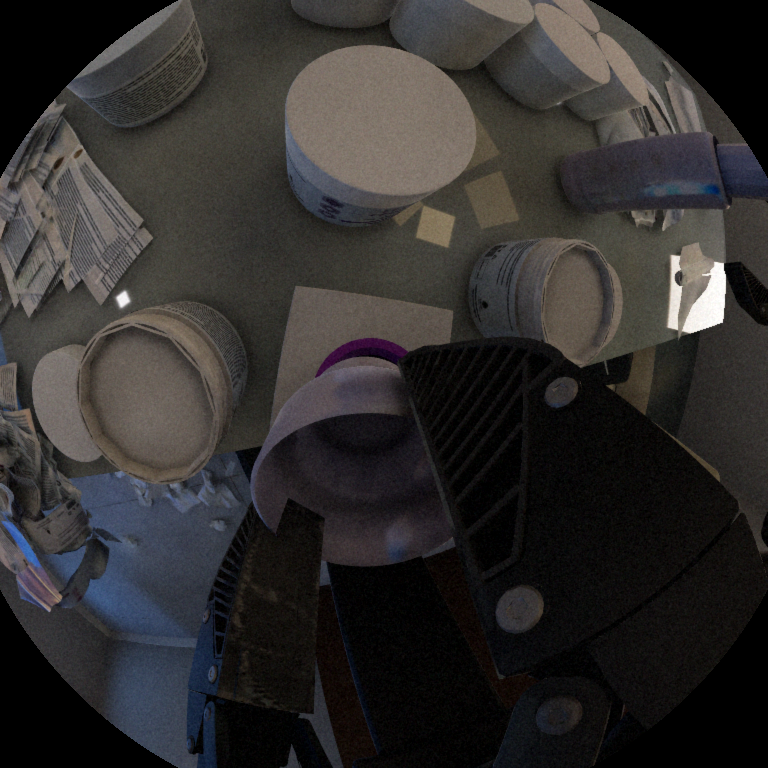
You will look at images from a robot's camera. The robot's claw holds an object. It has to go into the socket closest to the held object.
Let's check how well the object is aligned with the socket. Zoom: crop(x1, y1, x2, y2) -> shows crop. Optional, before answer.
crop(250, 290, 520, 560)
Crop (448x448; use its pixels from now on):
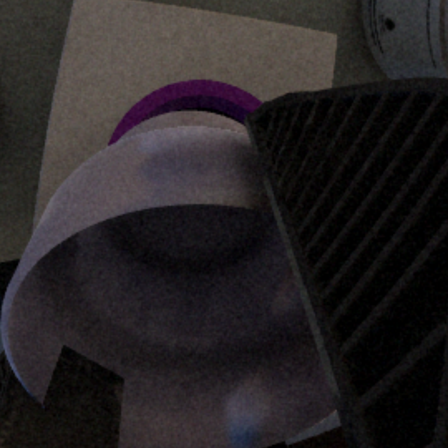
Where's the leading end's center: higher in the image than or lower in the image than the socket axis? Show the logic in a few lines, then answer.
Leading end at [189, 193], socket at [200, 176]
Gap along the axis ≈ 18.8 mm
Pushed straight in, it lands at [189, 192]
Its miss has a component of 15.5 px toward the bottom of the picture
Scale that way ≈ 3.45 px/mm
Offset = 15.5 / 3.45 = 4.5 mm
So: lower
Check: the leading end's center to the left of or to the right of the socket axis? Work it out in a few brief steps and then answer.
Leading end at [189, 193], socket at [200, 176]
Gap along the axis ≈ 18.8 mm
Pushed straight in, it lands at [189, 192]
Its miss has a component of 10.7 px left
Scale that way ≈ 3.45 px/mm
Offset = 10.7 / 3.45 = 3.1 mm
So: left
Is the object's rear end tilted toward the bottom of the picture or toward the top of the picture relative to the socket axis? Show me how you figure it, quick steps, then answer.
Leading end at [189, 193]
50 mm back along its center line: [195, 339]
If it were straight, that would be at [189, 203]
The difference has a component of 142.8 px toward the bottom of the picture
At about 6.12 px/mm, that's 142.8 / 6.12 = 23.3 mm
Its rear end leans asin(23.3 / 50) = 28° that way, so its leading end points toward the top of the picture
So: down
